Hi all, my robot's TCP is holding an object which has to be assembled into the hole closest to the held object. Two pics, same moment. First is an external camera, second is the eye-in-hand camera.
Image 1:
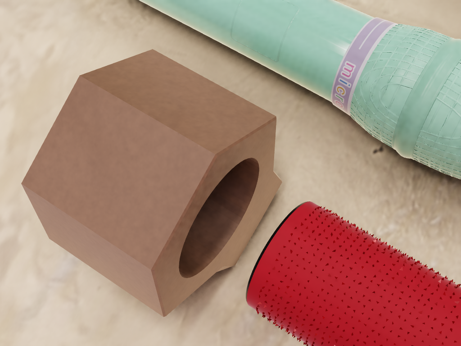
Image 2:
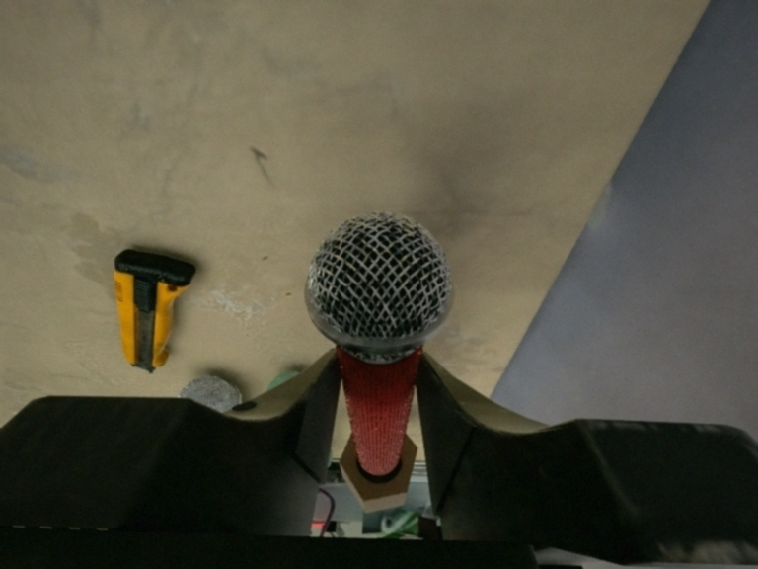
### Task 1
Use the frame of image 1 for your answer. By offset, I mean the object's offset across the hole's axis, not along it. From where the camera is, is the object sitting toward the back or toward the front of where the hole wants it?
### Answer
front
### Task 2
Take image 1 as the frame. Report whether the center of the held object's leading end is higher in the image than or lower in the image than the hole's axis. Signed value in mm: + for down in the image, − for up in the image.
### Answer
0
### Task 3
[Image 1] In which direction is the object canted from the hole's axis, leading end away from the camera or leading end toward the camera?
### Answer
away
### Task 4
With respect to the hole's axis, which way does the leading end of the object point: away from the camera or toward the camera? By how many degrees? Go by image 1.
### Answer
away, 3°
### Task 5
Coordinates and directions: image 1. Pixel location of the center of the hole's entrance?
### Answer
(220, 218)
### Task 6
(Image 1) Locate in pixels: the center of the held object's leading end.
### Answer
(279, 252)
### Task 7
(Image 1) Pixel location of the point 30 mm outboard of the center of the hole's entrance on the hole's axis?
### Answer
(298, 266)
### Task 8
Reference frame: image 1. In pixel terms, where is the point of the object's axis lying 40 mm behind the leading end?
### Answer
(392, 322)
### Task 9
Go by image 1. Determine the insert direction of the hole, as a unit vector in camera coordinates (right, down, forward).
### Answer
[-0.82, -0.48, 0.31]
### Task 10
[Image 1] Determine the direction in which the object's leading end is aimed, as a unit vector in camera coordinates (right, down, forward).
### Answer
[-0.81, -0.47, 0.36]
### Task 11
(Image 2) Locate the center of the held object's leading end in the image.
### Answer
(378, 450)
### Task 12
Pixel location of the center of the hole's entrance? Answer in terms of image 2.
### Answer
(379, 454)
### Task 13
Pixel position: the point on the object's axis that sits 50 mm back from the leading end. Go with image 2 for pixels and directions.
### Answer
(378, 431)
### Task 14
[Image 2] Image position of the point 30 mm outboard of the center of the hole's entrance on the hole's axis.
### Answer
(379, 443)
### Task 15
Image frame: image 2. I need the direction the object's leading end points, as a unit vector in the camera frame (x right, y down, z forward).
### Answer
[0.00, 0.70, 0.71]
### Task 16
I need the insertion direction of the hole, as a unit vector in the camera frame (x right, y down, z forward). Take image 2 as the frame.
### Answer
[0.00, 0.73, 0.68]
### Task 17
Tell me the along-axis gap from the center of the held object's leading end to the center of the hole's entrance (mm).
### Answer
23 mm
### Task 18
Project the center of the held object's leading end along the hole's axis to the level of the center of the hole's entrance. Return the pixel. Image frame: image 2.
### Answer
(378, 458)
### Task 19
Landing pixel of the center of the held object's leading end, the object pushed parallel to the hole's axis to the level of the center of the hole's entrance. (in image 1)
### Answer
(219, 215)
